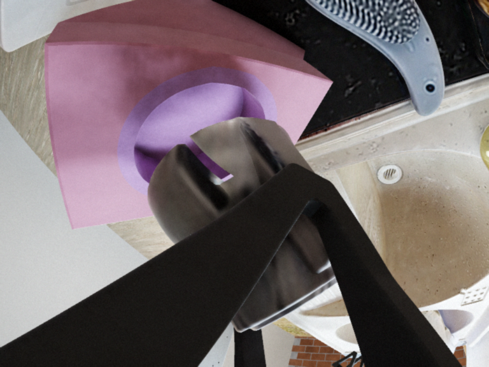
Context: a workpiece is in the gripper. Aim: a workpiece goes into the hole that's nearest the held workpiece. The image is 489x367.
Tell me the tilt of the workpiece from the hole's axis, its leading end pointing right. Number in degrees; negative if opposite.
0

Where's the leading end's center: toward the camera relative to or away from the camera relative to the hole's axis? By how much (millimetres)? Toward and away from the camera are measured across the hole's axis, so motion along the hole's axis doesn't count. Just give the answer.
Toward, 4.4 mm

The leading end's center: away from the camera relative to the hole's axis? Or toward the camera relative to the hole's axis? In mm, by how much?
Toward, 4.4 mm

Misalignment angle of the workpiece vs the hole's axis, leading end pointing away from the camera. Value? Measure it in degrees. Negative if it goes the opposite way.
1

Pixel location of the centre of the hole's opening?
(204, 144)

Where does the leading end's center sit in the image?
(225, 178)

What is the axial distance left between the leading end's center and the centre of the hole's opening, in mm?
26.1 mm

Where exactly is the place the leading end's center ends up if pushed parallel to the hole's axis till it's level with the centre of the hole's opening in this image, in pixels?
(202, 138)
